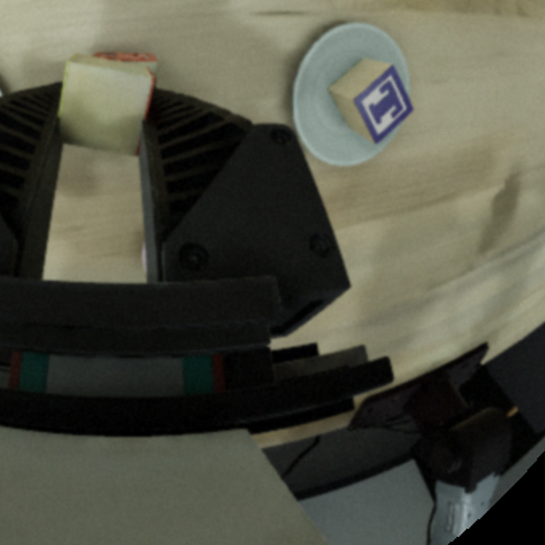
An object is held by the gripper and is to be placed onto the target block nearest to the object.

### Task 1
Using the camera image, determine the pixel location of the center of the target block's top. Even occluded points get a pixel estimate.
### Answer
[122, 93]

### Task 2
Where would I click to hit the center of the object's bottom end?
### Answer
[105, 93]

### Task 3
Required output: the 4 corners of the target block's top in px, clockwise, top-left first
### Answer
[89, 57], [157, 59], [154, 128], [88, 125]

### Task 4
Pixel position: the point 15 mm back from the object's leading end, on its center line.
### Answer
[104, 101]

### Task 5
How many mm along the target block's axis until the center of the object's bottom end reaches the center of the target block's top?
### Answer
Unclear when looking along the axis: about 1 to 18 mm. A look from the side would help.

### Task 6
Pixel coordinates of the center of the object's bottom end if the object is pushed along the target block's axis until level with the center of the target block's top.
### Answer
[107, 90]

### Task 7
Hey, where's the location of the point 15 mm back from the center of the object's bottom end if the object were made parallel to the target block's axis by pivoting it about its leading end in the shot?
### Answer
[102, 101]

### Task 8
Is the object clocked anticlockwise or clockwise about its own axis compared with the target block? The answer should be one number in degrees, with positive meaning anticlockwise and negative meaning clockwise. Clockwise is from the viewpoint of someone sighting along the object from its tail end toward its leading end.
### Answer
-10

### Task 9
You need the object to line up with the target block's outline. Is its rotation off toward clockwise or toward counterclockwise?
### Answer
It's off toward clockwise.

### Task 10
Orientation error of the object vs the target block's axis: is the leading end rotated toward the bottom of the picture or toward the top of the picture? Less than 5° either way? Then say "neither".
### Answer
neither

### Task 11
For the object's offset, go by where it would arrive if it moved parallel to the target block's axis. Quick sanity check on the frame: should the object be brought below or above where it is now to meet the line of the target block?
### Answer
Below

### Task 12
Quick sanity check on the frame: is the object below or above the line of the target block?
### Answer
Above

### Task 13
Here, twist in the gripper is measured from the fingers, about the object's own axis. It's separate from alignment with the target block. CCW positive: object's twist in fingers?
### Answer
-9°

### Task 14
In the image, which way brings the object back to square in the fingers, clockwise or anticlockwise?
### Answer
anticlockwise
